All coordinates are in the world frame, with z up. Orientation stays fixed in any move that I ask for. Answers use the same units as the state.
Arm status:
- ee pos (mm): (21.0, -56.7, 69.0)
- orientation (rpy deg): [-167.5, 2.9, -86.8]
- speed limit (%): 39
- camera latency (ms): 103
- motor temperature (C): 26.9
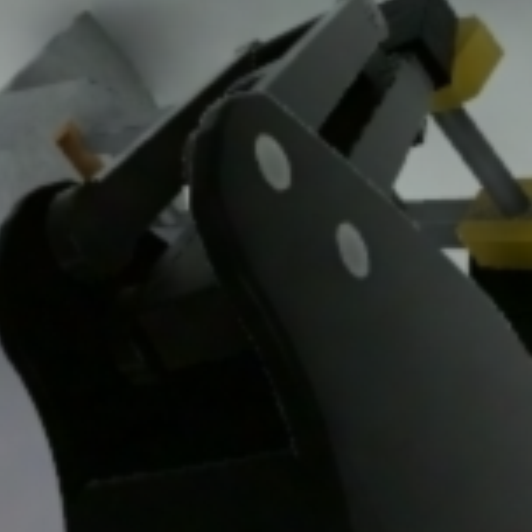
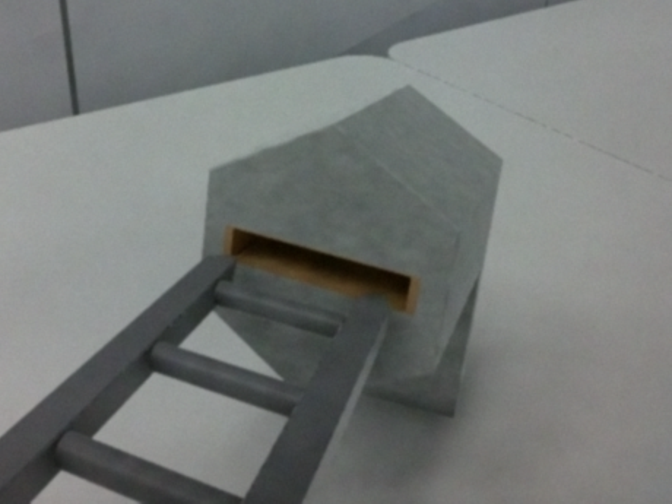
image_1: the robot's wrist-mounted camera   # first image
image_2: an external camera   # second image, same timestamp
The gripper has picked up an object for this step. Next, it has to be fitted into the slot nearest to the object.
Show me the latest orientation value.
[-167.5, 2.9, -86.8]
